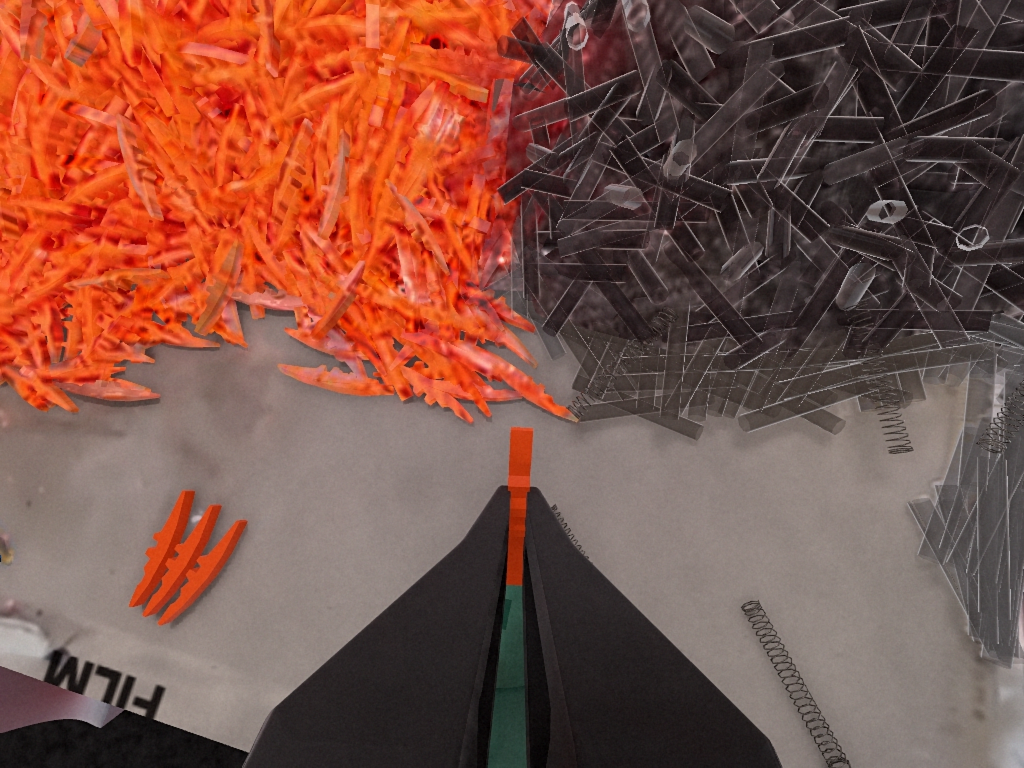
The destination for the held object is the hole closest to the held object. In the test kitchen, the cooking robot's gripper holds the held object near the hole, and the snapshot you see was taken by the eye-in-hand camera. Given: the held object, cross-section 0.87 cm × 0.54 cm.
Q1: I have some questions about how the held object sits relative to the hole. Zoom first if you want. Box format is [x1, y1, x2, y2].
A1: [360, 488, 640, 768]
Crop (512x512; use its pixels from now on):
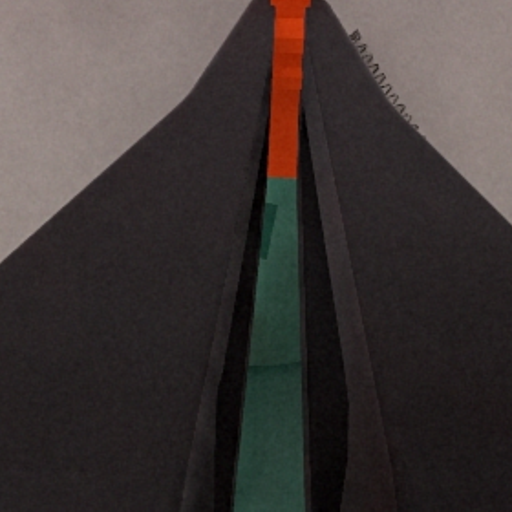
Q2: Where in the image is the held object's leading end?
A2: x=280, y=172
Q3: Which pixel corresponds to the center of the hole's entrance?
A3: x=247, y=225
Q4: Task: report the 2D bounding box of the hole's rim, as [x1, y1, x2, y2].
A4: [214, 194, 277, 259]
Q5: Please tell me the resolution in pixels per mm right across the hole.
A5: 6.1
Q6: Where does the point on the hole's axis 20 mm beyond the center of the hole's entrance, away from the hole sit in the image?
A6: x=263, y=120
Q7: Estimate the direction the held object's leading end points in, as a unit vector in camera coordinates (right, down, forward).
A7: [-0.04, 0.93, 0.37]
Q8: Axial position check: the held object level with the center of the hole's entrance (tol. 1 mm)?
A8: No
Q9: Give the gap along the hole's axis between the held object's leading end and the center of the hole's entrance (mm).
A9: 14.3
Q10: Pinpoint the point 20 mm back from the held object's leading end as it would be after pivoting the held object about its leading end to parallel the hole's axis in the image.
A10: x=299, y=58
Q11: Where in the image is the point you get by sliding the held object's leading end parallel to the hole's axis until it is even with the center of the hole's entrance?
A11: x=268, y=248
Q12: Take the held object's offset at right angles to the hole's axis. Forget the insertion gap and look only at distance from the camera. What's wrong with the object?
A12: Too close to the camera.
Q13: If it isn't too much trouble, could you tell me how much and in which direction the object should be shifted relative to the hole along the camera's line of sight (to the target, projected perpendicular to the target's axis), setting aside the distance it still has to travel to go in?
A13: 3.8 mm away from the camera
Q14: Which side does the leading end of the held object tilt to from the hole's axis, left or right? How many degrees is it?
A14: 5 degrees right
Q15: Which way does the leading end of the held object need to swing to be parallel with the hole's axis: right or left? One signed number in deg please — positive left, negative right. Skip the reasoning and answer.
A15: 5
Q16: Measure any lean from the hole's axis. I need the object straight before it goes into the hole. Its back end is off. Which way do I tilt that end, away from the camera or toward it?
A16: Away from the camera.
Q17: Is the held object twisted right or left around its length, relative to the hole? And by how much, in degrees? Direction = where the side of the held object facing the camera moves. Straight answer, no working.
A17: 8 degrees right
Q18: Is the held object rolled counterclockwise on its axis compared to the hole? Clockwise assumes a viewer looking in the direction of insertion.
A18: Yes
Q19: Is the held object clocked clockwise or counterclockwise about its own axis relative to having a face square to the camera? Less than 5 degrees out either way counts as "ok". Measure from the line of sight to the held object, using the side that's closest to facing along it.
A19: ok
